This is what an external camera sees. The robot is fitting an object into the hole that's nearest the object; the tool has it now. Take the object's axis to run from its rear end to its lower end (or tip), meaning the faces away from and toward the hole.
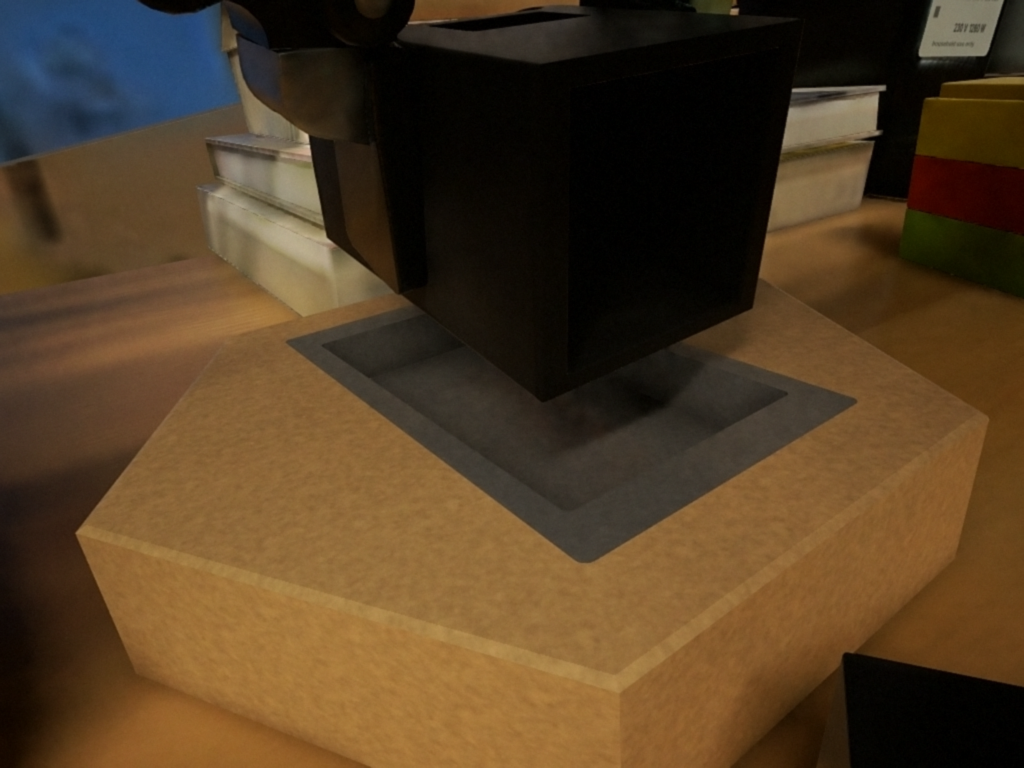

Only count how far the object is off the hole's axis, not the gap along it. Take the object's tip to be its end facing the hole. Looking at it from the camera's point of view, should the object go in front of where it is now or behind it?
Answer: front
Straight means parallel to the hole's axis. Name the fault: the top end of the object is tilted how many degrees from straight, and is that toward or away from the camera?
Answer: 9 degrees toward the camera
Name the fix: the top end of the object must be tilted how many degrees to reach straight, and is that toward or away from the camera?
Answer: 9 degrees away from the camera
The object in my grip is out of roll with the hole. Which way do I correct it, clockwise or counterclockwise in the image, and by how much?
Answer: Counterclockwise, by 3°.
